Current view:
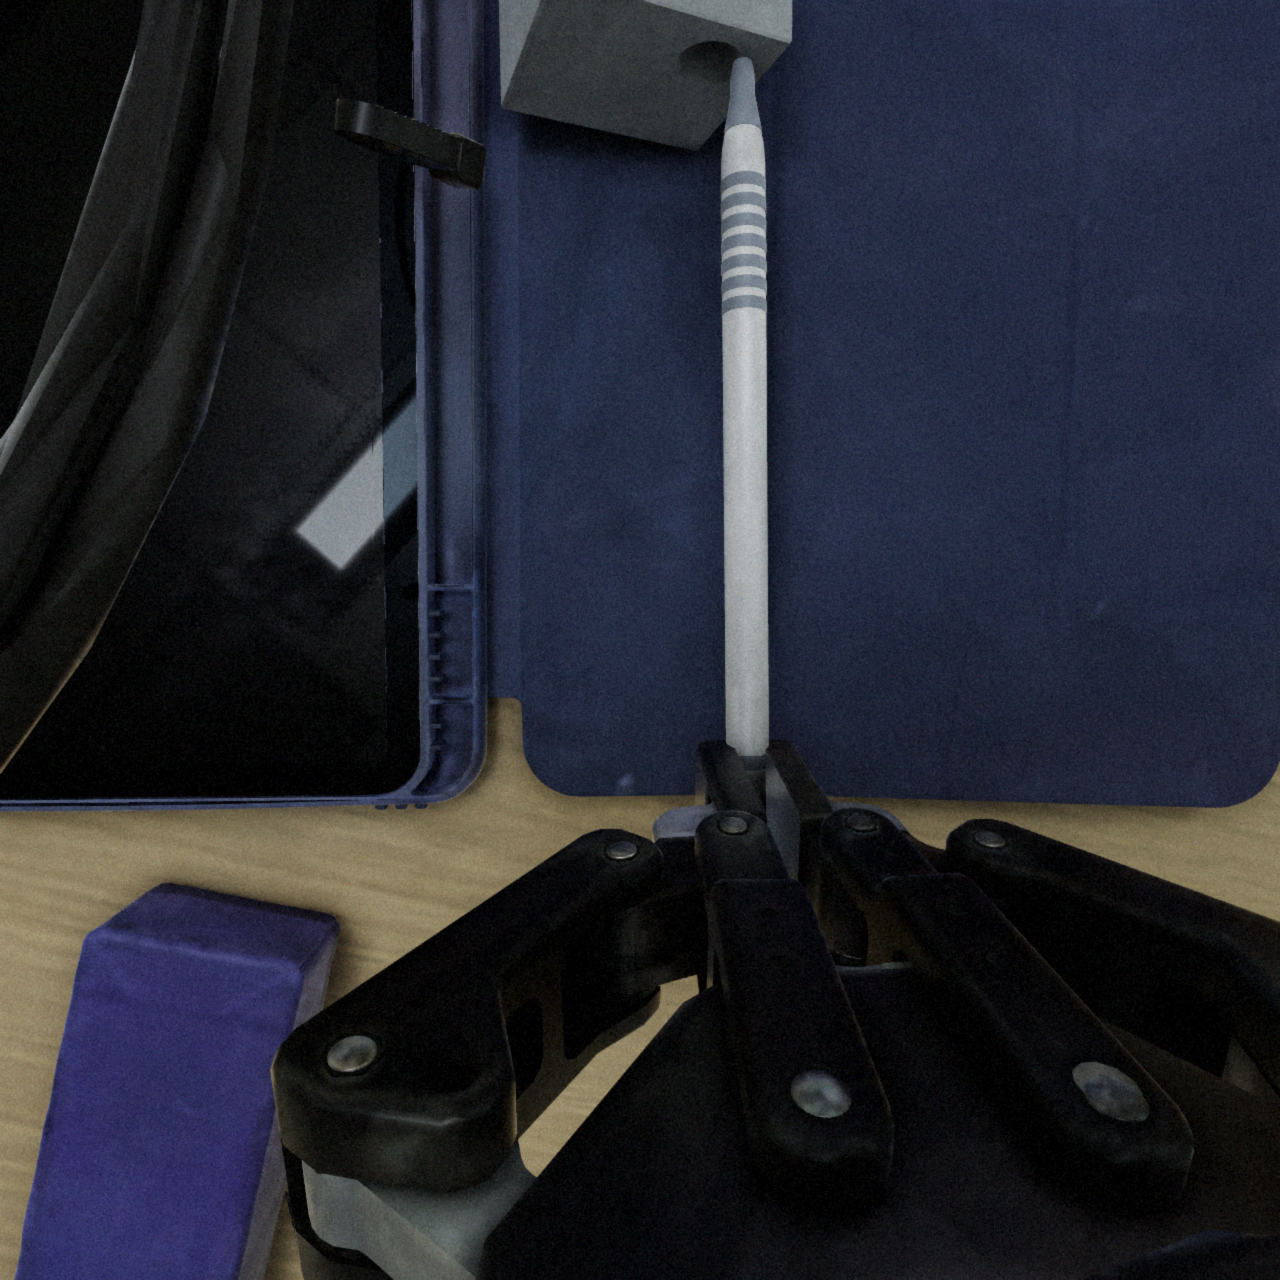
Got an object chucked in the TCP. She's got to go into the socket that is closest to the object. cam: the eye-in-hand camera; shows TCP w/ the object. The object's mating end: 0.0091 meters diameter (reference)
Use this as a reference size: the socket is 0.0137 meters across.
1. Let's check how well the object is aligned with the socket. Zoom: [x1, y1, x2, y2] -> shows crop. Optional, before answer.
[600, 0, 880, 280]
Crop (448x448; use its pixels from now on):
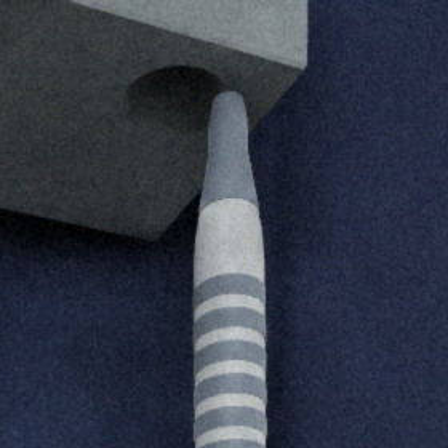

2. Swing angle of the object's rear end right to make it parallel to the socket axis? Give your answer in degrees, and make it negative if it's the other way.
-1

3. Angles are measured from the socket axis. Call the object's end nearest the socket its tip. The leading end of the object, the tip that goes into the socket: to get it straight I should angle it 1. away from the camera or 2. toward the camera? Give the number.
2

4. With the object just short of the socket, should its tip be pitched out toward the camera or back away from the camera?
Out toward the camera

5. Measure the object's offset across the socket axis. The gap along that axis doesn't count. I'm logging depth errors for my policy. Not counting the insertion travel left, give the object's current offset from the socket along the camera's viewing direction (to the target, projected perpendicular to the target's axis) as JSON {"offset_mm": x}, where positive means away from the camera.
{"offset_mm": -3}
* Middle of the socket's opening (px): (174, 102)
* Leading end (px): (227, 97)
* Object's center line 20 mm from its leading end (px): (229, 259)
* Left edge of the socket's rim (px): (121, 106)
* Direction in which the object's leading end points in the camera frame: [-0.02, -1.00, -0.04]
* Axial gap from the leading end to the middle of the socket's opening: 2 mm
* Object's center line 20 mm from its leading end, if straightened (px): (227, 262)
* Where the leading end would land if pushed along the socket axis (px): (227, 80)
